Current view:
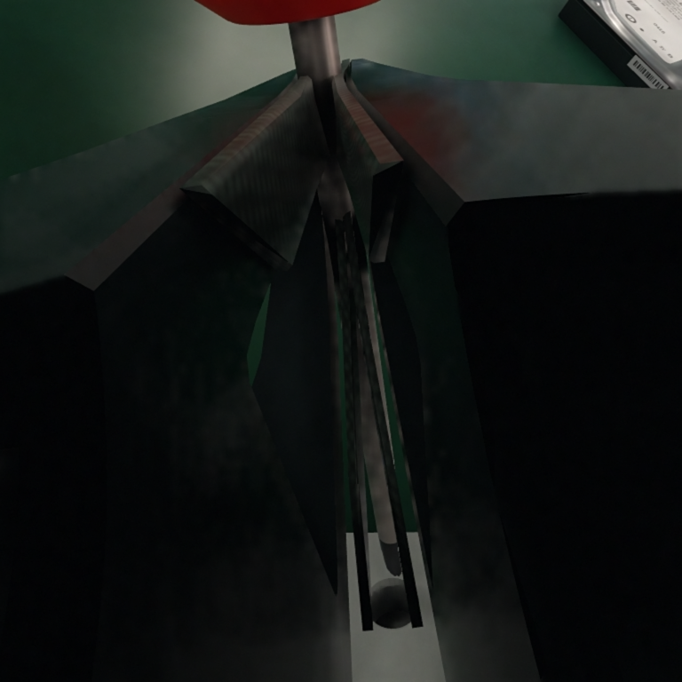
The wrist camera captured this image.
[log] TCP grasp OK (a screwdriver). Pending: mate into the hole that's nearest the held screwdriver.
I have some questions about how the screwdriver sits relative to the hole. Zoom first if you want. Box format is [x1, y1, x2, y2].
[310, 502, 490, 682]
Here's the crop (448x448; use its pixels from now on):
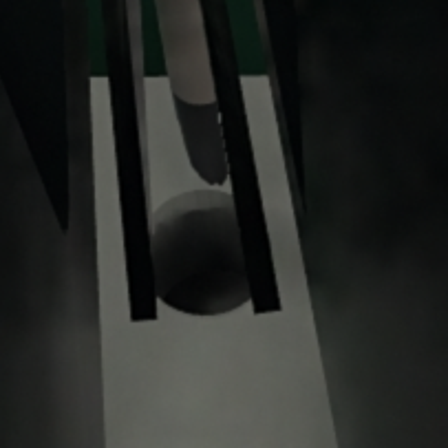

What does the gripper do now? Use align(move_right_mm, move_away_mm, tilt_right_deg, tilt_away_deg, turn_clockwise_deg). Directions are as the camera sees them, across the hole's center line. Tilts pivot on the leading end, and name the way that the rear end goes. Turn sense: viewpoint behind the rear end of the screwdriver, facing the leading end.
align(-1.7, -3.4, 1, -1, 0)

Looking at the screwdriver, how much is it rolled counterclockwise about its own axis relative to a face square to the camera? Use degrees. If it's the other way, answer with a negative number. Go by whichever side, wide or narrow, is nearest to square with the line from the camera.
-8
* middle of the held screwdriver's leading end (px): (216, 180)
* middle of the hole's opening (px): (204, 250)
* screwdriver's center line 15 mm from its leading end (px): (199, 67)
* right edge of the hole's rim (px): (271, 242)
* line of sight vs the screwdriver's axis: 32°
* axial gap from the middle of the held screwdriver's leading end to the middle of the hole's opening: 4.4 mm
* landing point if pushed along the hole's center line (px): (220, 209)
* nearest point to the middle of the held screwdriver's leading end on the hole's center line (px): (200, 221)
